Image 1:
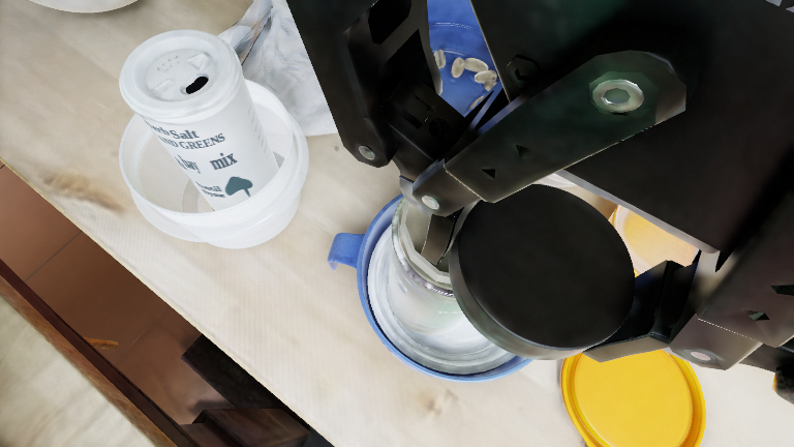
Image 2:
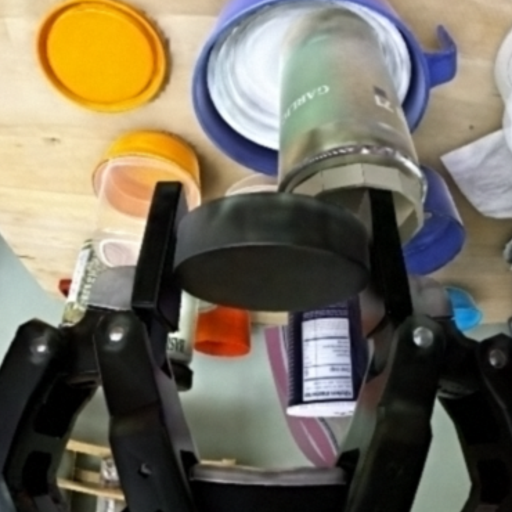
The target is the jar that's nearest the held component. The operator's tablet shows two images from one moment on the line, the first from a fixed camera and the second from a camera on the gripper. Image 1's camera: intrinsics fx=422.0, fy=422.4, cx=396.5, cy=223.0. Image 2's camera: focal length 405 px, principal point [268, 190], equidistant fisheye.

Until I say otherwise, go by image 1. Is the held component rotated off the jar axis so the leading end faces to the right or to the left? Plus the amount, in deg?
left, 3 degrees
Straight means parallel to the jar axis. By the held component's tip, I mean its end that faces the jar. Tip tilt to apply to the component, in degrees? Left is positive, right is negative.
-3°
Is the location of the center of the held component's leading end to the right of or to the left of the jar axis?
right
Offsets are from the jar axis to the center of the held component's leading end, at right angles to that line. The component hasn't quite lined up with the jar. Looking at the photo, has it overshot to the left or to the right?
It has overshot to the right.
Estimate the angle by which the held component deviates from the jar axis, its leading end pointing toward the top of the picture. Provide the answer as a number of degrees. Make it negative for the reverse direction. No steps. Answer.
-5
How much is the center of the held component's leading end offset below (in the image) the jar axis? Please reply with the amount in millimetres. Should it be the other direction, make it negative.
23
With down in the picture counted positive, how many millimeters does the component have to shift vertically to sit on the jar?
-23 mm
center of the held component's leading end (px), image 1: [530, 274]
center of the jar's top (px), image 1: [464, 220]
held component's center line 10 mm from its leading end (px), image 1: [544, 261]
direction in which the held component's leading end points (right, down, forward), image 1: [-0.09, 0.47, 0.88]
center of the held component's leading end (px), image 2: [272, 242]
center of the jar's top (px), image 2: [355, 228]
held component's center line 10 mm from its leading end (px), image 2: [271, 277]
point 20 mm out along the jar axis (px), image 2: [361, 287]
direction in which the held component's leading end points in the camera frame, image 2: [0.02, -0.84, 0.54]
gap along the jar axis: 12 mm
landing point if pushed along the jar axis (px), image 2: [273, 204]
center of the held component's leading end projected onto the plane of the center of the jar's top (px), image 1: [518, 285]
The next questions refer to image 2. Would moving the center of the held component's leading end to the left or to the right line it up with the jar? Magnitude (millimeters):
right, 24 mm
